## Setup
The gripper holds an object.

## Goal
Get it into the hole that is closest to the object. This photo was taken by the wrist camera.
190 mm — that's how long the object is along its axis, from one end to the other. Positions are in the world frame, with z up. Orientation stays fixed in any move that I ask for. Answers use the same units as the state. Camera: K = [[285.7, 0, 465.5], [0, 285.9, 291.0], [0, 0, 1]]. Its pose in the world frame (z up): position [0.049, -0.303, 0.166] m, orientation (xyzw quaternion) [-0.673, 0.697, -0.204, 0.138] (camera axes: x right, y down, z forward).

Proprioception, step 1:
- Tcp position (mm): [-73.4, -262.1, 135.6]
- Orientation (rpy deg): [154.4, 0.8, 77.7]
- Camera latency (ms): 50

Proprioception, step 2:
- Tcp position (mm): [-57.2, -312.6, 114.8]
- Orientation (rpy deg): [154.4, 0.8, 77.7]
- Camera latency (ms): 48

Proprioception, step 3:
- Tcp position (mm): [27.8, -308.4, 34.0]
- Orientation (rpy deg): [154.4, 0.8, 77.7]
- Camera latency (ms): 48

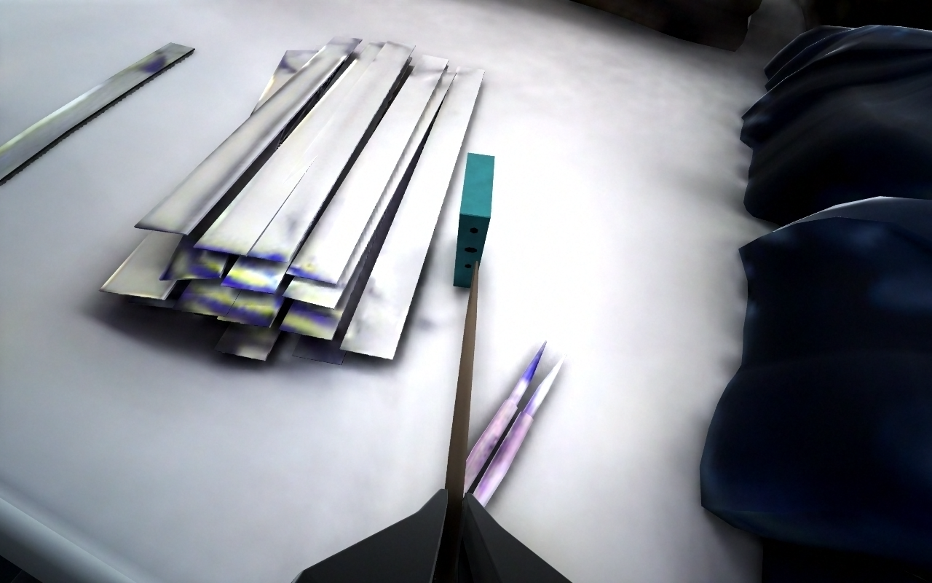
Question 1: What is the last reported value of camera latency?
48 ms

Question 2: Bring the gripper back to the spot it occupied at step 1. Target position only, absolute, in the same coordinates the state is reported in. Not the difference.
[-73.4, -262.1, 135.6]
